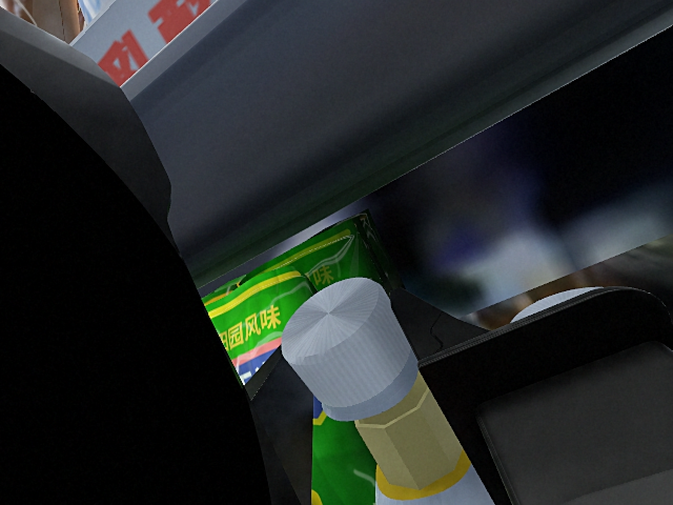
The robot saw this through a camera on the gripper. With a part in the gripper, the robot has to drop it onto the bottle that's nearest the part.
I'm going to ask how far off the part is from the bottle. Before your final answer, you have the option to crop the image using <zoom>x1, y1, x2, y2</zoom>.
<zoom>270, 260, 490, 480</zoom>
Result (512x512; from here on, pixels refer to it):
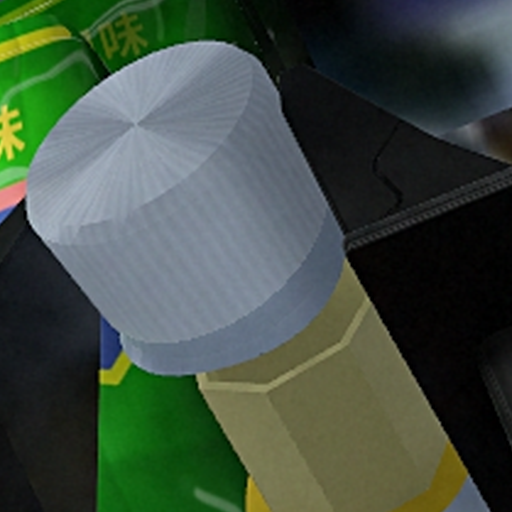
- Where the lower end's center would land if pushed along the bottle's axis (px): (265, 323)

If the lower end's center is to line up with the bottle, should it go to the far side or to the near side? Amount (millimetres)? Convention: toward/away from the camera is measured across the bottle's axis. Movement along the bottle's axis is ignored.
0.4 mm to the near side
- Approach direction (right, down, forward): [0.49, 0.87, 0.10]
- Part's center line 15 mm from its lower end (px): (177, 184)
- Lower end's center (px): (227, 258)
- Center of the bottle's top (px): (281, 315)
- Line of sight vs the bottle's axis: 62°
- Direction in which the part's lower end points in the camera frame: [0.49, 0.79, 0.36]

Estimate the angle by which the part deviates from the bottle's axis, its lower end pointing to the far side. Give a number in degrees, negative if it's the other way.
+15

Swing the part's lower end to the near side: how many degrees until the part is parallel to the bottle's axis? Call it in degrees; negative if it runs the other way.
+15
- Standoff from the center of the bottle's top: 11.2 mm
